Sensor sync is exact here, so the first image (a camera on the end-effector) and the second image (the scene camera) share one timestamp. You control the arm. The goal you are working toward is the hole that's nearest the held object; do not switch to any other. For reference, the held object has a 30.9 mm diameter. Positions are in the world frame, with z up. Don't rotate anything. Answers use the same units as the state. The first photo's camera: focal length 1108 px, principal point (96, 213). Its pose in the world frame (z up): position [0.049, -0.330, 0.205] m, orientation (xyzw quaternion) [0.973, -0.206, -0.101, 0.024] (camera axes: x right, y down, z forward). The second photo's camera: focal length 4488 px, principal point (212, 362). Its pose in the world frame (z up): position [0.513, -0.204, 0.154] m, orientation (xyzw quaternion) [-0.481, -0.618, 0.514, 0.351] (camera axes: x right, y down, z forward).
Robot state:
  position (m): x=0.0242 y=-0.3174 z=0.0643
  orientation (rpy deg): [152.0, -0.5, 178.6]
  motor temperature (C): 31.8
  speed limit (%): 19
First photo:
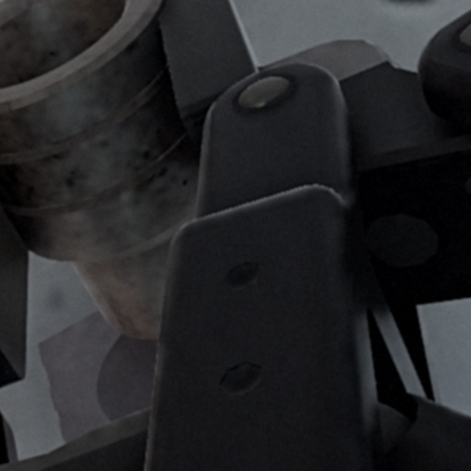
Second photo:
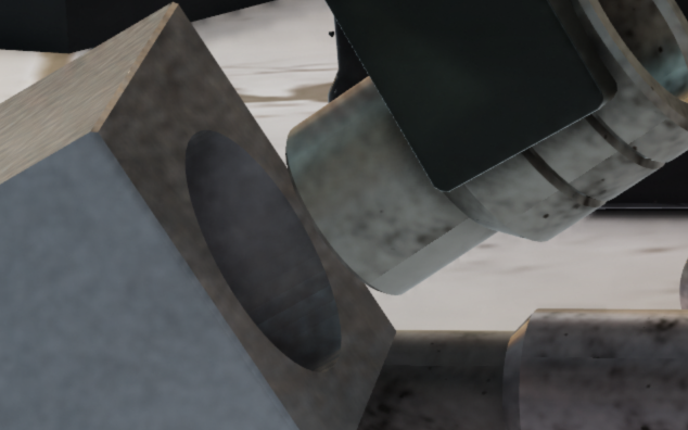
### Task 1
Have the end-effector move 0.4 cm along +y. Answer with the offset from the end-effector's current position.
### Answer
x=0.0000 y=0.0040 z=0.0000
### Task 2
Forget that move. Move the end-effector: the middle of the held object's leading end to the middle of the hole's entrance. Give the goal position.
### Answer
x=0.0215 y=-0.3282 z=0.0593
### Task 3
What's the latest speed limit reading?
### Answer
19%
